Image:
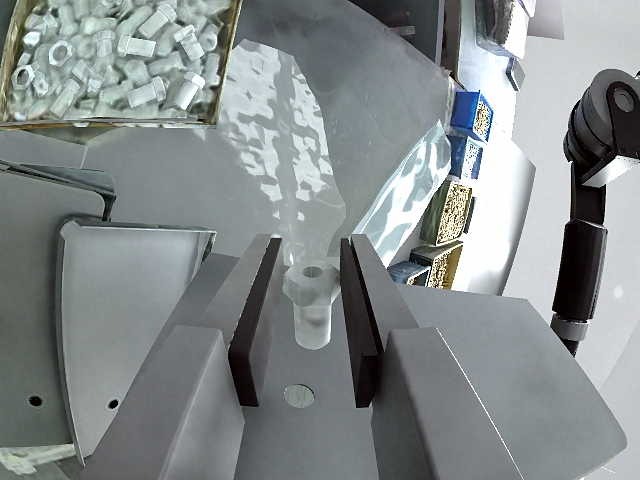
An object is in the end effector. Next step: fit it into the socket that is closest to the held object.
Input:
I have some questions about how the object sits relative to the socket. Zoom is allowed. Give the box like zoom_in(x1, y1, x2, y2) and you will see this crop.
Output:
zoom_in(210, 240, 420, 450)
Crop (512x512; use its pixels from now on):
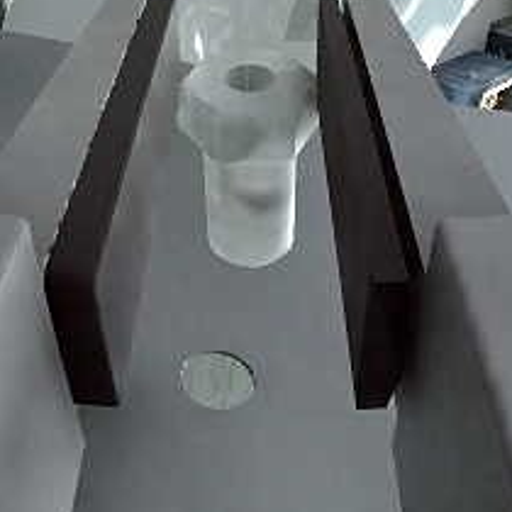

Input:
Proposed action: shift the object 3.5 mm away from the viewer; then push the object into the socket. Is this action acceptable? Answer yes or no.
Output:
No. That move goes the wrong way. Swing the object's rear end 10 degrees to the right, pivoting on its leading end. Move the object 3.5 mm toward the viewer. Then guide it straight in.

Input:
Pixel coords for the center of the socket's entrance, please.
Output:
[217, 379]

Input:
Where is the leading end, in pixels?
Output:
[250, 239]

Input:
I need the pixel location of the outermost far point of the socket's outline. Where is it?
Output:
[224, 351]

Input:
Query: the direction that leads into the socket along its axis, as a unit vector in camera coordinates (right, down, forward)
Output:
[-0.19, 0.89, 0.42]

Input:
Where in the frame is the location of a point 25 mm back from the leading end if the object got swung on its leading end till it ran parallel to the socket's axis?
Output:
[289, 80]

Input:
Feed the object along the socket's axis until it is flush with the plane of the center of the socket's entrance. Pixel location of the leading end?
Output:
[220, 361]

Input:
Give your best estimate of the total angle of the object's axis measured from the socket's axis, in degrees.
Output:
10 degrees
